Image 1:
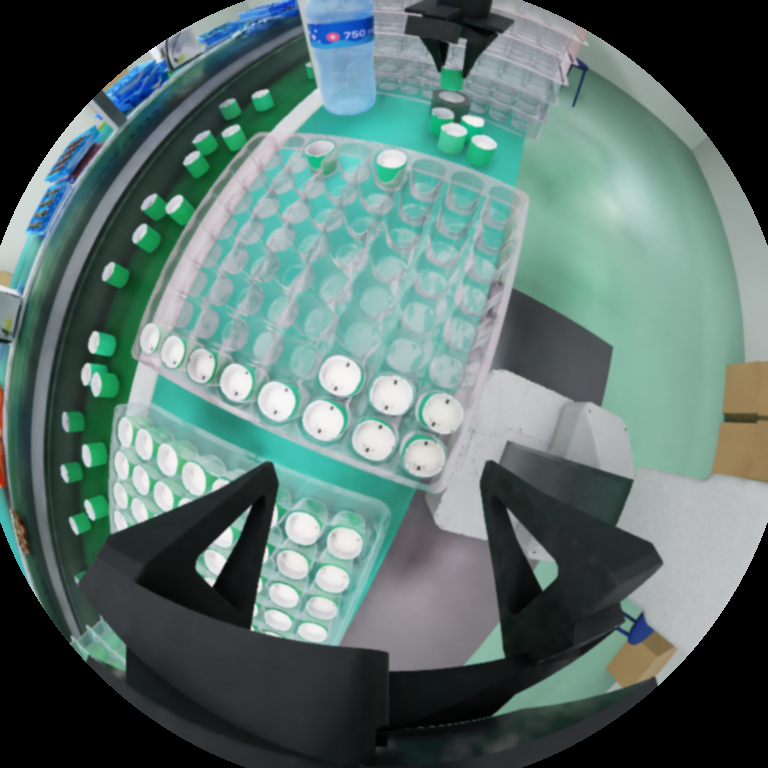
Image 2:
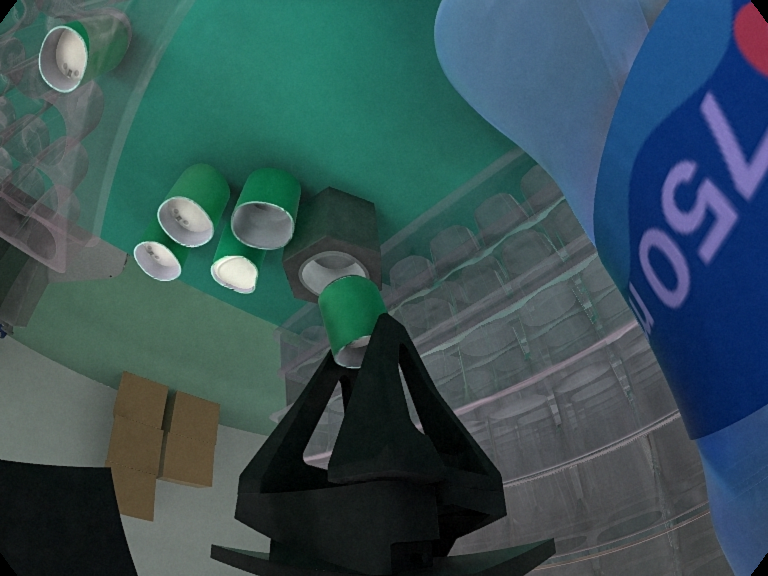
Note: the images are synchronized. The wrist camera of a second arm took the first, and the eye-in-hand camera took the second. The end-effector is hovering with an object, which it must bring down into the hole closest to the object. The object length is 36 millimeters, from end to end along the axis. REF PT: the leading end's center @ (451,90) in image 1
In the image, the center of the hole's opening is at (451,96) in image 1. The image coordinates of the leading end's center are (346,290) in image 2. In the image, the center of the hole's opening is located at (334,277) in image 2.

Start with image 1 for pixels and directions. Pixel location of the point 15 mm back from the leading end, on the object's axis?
(452,81)

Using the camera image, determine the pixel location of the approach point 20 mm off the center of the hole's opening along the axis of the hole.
(454,85)

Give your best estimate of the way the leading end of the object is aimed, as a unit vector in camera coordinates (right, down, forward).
[0.04, 0.29, 0.96]

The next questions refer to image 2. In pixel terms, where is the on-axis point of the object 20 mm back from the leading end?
(358,323)

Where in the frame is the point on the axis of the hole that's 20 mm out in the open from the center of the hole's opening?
(334,309)

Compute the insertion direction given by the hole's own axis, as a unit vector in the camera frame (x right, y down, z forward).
[-0.10, -0.76, 0.64]

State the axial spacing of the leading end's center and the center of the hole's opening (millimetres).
8

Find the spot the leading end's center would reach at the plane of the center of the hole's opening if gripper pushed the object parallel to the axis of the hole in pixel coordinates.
(346,278)

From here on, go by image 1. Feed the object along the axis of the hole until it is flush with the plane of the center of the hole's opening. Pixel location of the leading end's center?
(450,94)

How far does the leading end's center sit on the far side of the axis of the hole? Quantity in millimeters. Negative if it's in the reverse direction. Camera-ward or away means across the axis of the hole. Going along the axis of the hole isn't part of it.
6

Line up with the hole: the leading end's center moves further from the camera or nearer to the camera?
nearer

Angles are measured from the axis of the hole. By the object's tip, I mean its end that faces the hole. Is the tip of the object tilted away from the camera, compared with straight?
No

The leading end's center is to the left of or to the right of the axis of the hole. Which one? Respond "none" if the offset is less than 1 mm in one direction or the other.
left

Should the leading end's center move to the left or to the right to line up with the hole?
right

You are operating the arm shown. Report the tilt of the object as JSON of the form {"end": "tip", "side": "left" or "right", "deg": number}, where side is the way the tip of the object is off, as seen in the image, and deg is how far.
{"end": "tip", "side": "right", "deg": 5}

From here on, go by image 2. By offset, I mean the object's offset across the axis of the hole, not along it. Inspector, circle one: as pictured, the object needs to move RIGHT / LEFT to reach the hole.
Left

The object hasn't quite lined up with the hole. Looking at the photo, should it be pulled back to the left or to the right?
It should be pulled back to the left.
